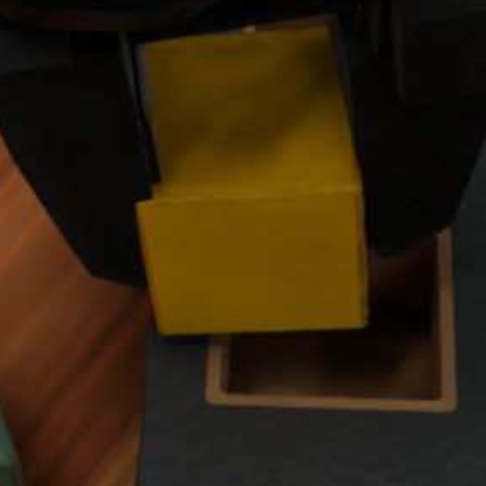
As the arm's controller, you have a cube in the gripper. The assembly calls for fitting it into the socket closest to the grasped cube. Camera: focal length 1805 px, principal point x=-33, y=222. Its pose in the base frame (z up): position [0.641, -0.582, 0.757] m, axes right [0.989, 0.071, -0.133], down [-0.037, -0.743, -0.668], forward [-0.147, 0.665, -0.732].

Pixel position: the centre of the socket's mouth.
x=331, y=312
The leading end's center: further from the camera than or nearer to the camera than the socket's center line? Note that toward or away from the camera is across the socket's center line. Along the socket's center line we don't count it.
Further
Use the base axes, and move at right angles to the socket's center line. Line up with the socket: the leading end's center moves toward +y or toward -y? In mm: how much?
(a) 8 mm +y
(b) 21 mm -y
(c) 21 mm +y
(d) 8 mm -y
d
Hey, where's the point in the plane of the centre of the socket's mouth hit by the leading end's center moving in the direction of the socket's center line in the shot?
x=263, y=270
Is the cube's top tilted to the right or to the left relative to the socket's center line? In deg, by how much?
Left, 3°
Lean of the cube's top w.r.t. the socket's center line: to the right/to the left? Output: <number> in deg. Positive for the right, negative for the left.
-3
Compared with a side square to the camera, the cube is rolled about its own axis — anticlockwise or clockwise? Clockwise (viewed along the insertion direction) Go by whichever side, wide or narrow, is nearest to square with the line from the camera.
Clockwise
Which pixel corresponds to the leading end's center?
x=262, y=251
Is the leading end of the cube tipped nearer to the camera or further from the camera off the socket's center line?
Further
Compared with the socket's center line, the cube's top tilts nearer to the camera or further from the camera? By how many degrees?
Nearer, 4°
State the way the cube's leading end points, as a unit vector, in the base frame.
[0.06, 0.06, -1.00]
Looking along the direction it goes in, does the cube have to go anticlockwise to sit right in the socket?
No
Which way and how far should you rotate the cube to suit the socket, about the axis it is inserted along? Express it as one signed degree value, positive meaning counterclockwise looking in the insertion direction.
-2°
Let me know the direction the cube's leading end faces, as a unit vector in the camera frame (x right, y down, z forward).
[0.20, 0.62, 0.76]
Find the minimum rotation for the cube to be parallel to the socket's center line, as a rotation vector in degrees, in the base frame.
[-4, 4, 0]
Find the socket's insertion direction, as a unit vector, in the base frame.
[0.00, 0.00, -1.00]
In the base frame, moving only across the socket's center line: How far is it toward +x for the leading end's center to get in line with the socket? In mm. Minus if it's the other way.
9
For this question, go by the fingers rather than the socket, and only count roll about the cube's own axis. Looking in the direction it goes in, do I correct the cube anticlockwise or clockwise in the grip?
anticlockwise
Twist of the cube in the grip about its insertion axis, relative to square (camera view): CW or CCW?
CW
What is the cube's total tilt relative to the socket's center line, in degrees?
5°
